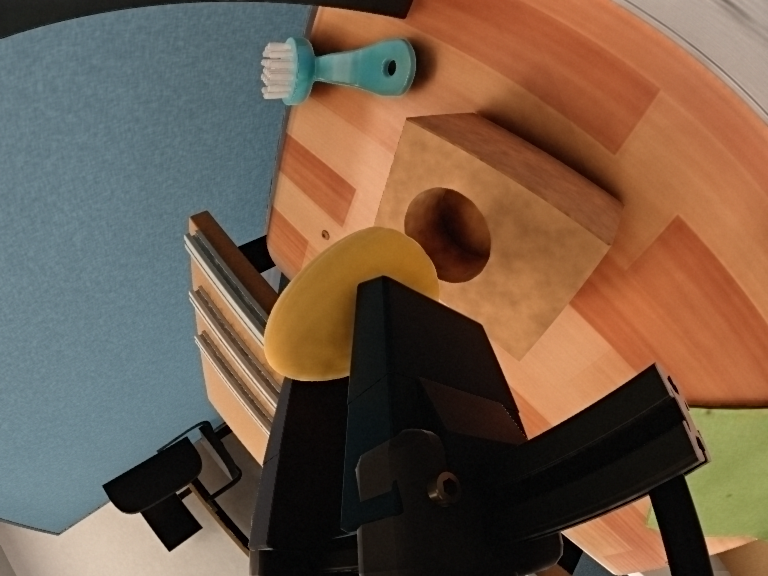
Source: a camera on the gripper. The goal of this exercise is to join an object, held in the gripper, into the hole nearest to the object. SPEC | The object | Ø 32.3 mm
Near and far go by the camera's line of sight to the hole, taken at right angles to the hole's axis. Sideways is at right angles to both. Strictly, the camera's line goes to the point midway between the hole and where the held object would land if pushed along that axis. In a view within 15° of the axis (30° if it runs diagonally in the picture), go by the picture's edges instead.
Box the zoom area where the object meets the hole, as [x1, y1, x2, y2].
[200, 140, 580, 520]
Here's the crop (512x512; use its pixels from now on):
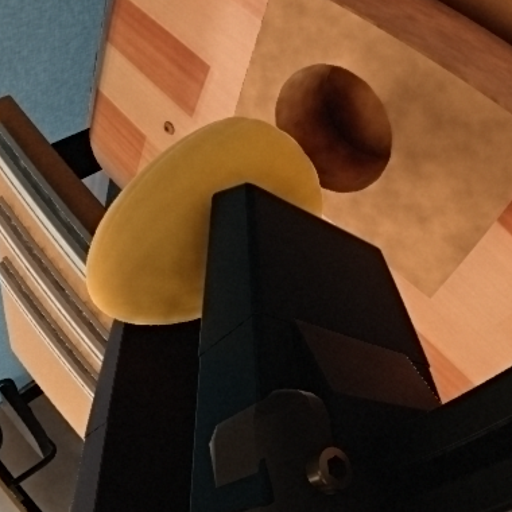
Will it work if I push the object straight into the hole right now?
Not yet. Tilt the object's back end 14 degrees away from the camera, pivoting on its leading end. Move the object 0.003 m up in the image and 0.002 m toward the camera. Then guide it straight in.
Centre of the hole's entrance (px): (329, 130)
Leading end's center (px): (248, 195)
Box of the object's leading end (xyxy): [182, 115, 324, 269]
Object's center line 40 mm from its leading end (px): (112, 286)
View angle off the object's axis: 35 degrees
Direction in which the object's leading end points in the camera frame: [0.47, -0.32, 0.82]
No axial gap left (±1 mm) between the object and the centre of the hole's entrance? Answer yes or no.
No
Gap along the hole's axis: 0.032 m
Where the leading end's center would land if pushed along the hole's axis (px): (330, 142)
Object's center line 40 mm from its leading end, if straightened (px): (85, 300)
